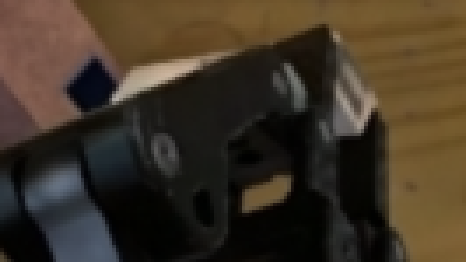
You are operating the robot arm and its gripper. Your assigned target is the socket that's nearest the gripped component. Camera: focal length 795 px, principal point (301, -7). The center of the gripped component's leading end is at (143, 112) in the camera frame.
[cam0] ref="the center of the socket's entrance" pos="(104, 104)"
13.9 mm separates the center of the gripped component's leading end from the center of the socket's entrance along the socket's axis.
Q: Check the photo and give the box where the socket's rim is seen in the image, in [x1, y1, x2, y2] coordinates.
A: [64, 56, 140, 152]
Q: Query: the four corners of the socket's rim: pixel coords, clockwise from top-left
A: (95, 56), (140, 117), (113, 152), (64, 90)
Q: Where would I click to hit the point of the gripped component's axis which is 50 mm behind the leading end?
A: (273, 95)
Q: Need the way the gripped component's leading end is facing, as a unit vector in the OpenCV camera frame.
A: [-0.82, 0.18, 0.55]
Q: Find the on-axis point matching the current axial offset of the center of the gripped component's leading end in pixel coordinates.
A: (134, 101)
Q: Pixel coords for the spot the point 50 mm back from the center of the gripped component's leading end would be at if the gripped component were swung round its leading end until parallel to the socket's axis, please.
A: (269, 100)
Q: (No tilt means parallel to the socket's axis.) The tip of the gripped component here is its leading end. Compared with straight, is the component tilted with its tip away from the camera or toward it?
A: It's tilted with its tip toward the camera.
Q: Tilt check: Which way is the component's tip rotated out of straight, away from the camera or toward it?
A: The tip is rotated 2° toward the camera.
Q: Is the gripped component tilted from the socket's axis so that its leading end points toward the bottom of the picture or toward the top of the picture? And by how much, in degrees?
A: down, 1°
